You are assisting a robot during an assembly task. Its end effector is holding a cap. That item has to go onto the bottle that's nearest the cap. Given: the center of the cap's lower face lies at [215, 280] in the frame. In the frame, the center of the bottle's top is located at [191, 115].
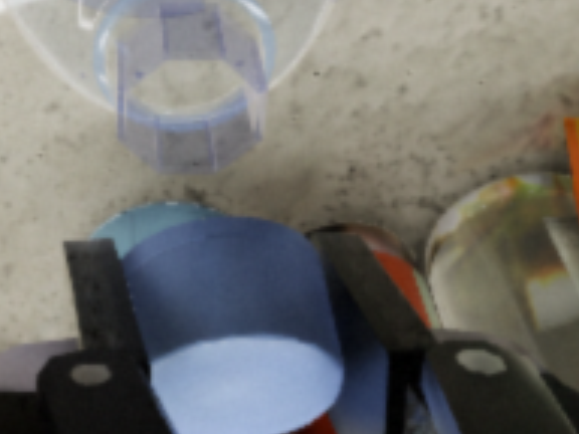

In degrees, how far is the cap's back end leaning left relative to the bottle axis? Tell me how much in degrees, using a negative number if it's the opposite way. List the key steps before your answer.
Leading end at [215, 280]
10 mm back along its center line: [224, 340]
If it were straight, that would be at [221, 330]
The difference has a component of 1.8 px right
At about 7.41 px/mm, that's 1.8 / 7.41 = 0.2 mm
Its back end leans asin(0.2 / 10) = 1° that way, so its leading end points left
Final answer: -1

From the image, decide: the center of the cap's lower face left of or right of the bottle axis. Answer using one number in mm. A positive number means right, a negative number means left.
0.3

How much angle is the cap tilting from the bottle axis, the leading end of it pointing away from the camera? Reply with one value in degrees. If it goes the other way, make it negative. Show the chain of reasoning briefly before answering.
Leading end at [215, 280]
10 mm back along its center line: [224, 340]
If it were straight, that would be at [221, 330]
The difference has a component of 11.3 px away from the camera
At about 5.2 px/mm, that's 11.3 / 5.2 = 2.2 mm
Its back end leans asin(2.2 / 10) = 13° that way, so its leading end points toward the camera
Final answer: -13

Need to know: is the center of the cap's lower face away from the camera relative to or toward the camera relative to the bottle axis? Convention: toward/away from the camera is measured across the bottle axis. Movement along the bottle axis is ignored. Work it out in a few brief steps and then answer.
Leading end at [215, 280], bottle at [191, 115]
Gap along the axis ≈ 26.8 mm
Pushed straight on, it lands at [200, 166]
Its miss has a component of 51.4 px away from the camera
Scale that way ≈ 5.07 px/mm
Offset = 51.4 / 5.07 = 10.1 mm
Final answer: away
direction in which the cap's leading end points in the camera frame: [-0.03, -0.74, 0.67]
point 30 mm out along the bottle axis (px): [207, 242]
